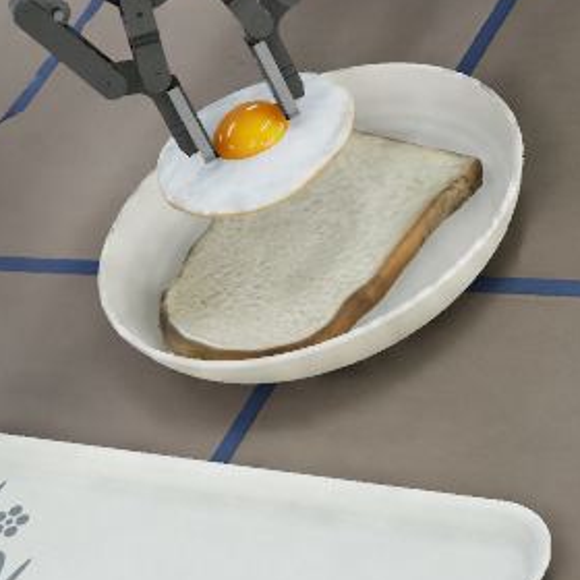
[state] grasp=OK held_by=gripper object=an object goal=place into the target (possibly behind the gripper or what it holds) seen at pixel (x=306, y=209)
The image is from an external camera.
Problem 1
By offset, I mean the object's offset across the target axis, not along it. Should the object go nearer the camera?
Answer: Yes
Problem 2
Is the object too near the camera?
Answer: No
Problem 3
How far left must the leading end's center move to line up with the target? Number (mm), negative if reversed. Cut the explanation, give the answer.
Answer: -7.1
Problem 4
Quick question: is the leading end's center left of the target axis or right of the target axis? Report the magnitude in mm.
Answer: Left, 7.1 mm
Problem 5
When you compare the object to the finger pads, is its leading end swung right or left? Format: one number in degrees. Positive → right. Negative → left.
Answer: -1
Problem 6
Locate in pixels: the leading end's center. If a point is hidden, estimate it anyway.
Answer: [260, 149]
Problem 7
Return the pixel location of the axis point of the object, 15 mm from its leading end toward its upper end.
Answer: [247, 123]
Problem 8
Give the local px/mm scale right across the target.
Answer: 2.3
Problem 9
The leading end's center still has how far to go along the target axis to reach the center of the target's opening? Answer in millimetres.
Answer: 33.4 mm
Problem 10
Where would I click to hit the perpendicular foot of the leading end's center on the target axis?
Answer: [279, 152]
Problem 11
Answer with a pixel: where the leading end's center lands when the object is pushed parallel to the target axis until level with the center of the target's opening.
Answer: [287, 207]
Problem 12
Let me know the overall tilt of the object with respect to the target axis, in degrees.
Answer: 1°
